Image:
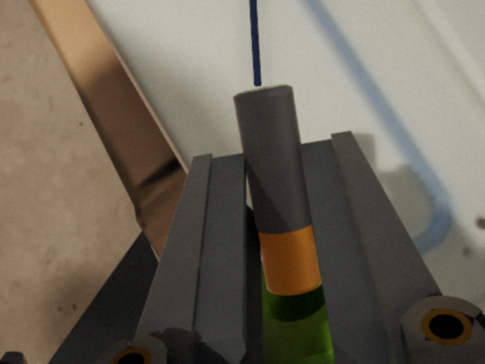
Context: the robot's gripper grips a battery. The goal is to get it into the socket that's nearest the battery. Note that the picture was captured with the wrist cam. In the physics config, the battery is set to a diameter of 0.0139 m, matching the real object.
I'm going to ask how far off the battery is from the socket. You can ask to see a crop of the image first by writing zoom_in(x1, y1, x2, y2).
zoom_in(120, 84, 400, 364)
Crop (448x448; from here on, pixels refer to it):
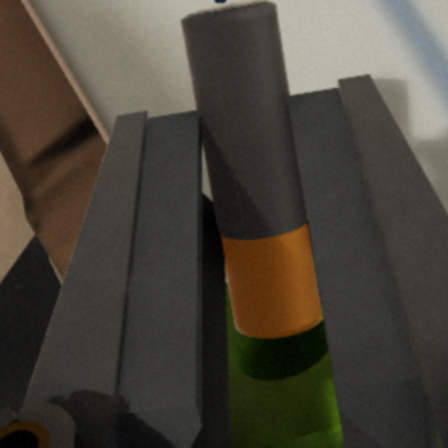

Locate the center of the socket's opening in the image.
(284, 340)

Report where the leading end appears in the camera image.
(281, 328)

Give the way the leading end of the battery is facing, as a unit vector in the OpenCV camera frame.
[0.18, 0.96, 0.21]

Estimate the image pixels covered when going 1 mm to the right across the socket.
6.3

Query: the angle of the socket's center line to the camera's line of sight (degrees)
51.6

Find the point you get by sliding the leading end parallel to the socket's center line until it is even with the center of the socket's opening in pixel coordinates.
(287, 341)

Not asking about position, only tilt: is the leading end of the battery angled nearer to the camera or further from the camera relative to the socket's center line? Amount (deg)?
12.8 degrees nearer

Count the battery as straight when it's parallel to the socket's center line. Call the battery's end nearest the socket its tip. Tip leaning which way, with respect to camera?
Toward the camera.

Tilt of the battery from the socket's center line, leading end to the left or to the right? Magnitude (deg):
14.2 degrees left
